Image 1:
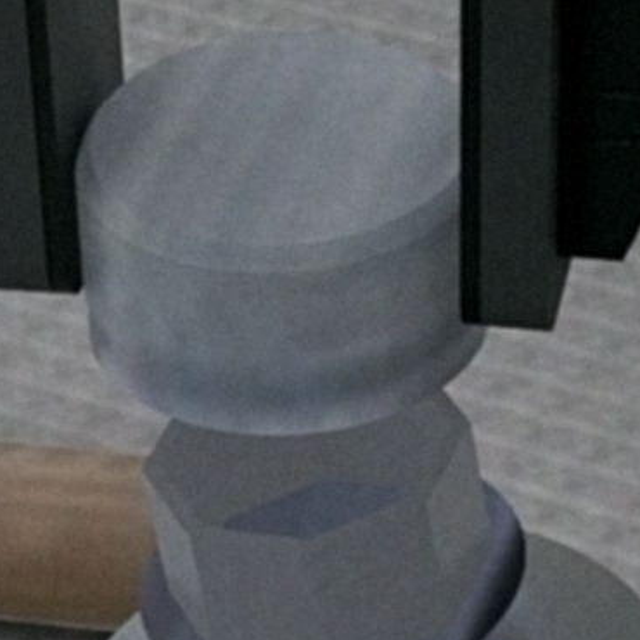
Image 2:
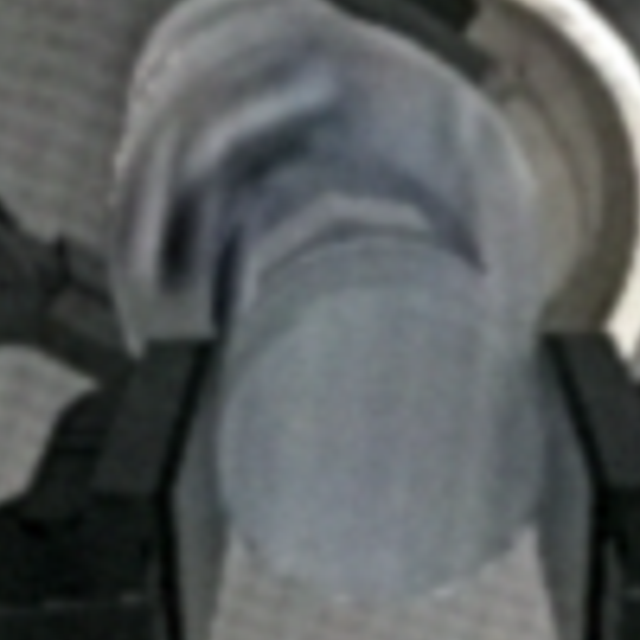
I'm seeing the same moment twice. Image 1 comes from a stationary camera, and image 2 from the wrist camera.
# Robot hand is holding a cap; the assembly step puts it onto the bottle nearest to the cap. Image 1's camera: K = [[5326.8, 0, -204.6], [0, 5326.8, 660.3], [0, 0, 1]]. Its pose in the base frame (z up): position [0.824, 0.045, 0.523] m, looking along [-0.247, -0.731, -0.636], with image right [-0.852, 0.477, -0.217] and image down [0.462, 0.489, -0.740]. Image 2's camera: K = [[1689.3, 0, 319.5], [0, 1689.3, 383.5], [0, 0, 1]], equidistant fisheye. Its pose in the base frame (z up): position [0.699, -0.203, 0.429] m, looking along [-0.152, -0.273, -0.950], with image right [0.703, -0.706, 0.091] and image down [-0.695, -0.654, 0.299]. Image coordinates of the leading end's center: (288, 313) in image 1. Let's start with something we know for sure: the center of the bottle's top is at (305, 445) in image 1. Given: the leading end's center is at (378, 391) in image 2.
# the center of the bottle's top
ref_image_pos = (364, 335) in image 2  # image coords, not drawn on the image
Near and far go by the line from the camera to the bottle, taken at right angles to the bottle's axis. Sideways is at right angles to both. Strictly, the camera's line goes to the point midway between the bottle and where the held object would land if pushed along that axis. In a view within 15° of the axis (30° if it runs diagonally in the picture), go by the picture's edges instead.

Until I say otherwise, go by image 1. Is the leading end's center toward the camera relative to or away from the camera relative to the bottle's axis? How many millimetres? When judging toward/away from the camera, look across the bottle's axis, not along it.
away, 2.5 mm

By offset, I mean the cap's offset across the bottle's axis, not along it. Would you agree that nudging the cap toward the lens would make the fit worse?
No

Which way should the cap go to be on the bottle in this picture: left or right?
left

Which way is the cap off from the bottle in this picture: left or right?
right

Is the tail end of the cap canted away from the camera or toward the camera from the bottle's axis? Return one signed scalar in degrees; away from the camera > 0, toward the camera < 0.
+1.3

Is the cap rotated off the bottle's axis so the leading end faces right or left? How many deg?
left, 7.1°

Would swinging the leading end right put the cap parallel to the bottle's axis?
yes
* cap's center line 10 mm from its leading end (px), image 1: (283, 207)
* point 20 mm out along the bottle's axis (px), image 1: (264, 244)
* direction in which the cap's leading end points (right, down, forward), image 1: [0.10, 0.77, 0.63]
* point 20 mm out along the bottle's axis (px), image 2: (389, 394)
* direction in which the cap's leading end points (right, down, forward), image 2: [0.02, -0.36, 0.93]
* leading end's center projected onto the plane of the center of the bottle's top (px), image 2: (365, 359)
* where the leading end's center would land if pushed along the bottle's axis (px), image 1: (310, 424)

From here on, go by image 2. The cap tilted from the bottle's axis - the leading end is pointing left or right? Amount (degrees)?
right, 7.1°

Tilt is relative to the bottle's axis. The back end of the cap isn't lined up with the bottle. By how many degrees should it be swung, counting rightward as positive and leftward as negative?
+7.1°
